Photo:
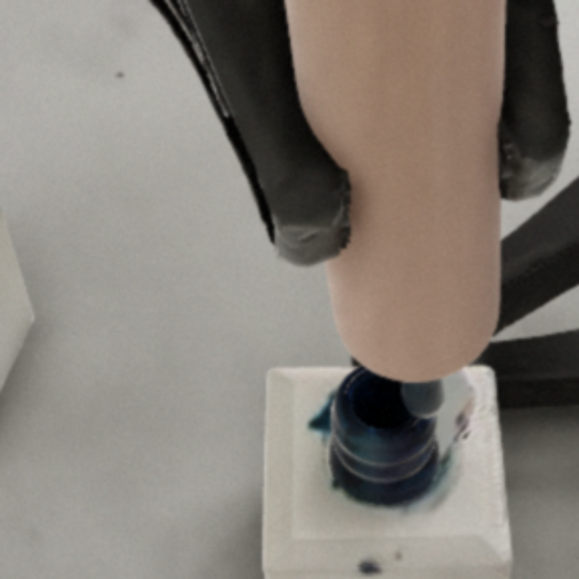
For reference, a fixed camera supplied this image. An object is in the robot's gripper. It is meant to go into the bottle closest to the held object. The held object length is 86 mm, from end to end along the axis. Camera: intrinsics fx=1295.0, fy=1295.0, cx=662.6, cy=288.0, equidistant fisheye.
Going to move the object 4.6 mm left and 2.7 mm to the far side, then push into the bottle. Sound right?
Not yet. Tilt the object's back end 3° right and 13° to the far side, pivoting on its lower end. Then make that move, and slide it straight in.
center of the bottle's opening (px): (384, 398)
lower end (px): (424, 403)
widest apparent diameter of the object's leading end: 39 px
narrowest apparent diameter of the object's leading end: 37 px
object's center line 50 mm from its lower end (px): (405, 164)
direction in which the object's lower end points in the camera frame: [-0.14, 0.44, 0.89]
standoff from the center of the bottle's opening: 3.3 mm
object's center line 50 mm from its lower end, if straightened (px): (448, 59)
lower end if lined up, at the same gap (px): (384, 381)
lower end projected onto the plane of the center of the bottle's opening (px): (424, 419)
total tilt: 13°
